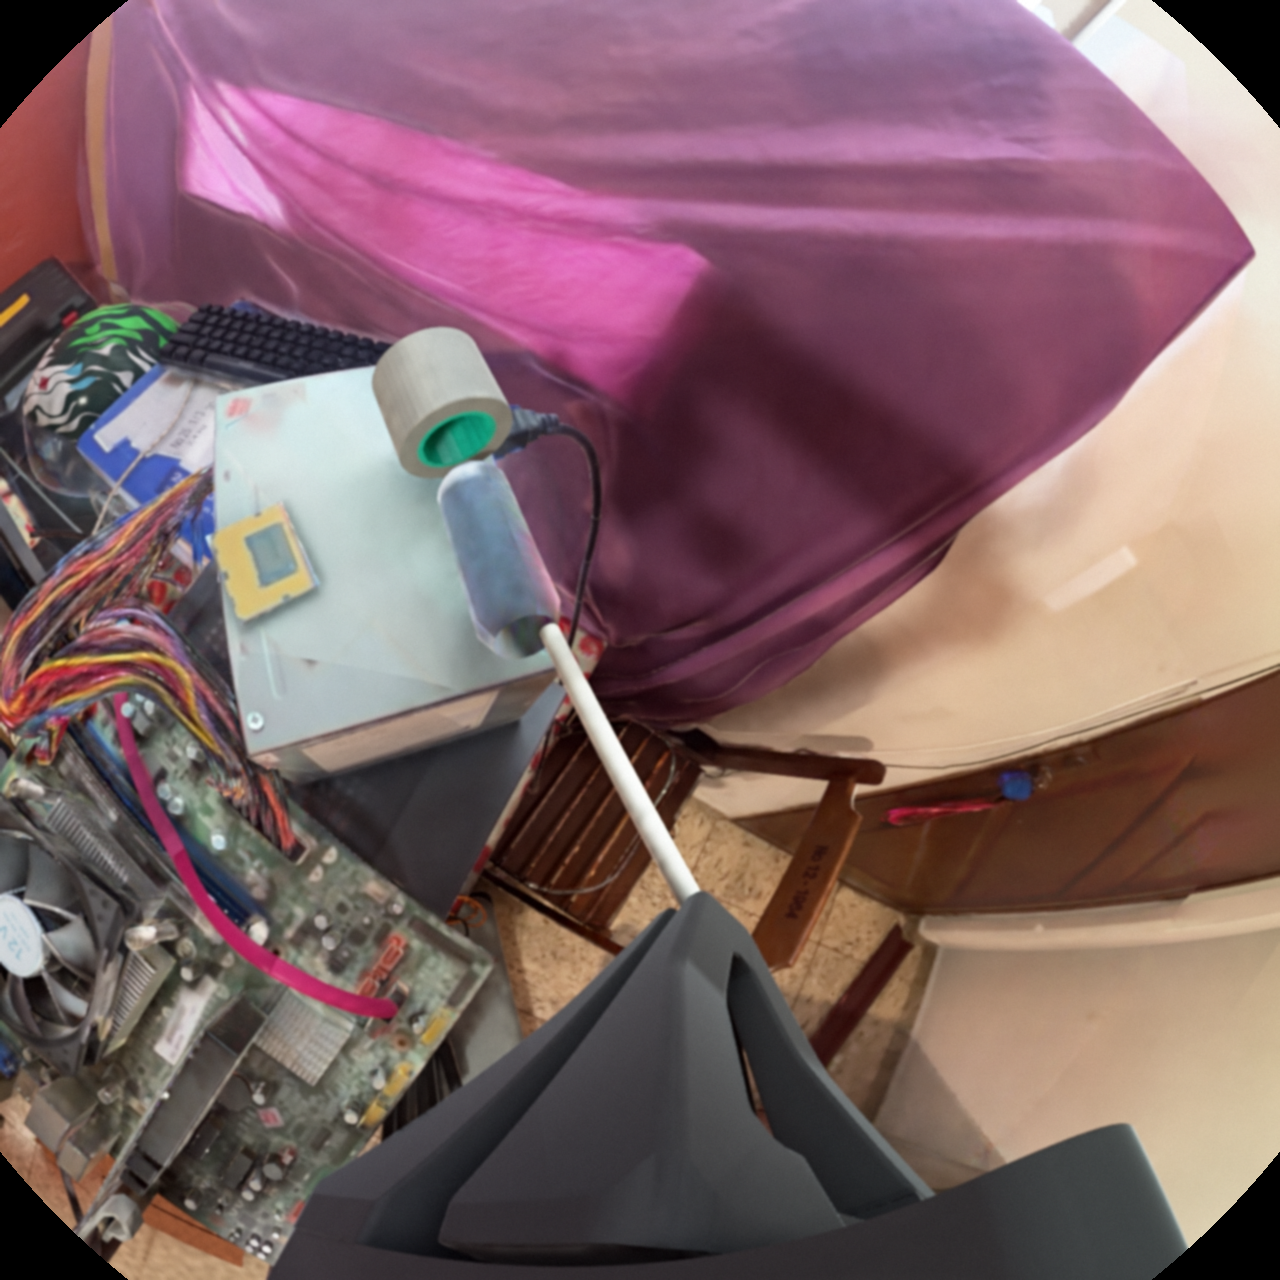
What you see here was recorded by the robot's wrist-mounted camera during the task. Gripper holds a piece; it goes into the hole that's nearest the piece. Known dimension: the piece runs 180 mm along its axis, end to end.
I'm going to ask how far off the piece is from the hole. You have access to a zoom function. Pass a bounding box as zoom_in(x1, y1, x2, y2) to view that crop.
zoom_in(320, 320, 650, 650)
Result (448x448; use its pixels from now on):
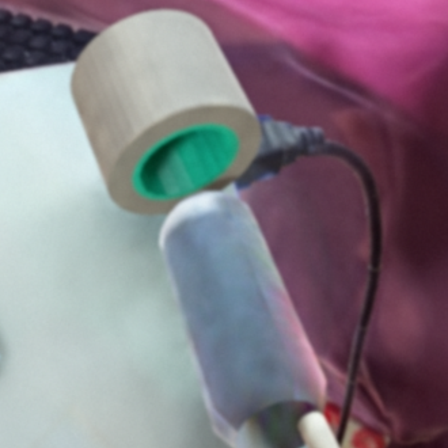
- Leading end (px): (203, 221)
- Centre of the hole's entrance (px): (186, 163)
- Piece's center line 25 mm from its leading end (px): (229, 289)
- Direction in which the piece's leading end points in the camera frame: [-0.42, -0.75, 0.51]
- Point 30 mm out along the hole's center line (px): (235, 265)
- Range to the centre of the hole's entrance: 18.3 cm
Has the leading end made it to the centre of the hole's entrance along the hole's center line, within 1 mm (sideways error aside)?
No
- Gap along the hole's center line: 13.9 mm
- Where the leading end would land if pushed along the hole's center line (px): (182, 177)
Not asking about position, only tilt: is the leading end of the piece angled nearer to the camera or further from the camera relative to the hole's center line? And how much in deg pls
22° further
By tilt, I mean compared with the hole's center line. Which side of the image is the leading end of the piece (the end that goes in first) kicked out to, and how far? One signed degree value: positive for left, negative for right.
-2°
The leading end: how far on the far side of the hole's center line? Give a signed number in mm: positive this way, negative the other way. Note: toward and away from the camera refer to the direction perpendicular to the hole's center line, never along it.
+4.5
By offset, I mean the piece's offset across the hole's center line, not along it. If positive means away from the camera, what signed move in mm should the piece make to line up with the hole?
-4.5 mm
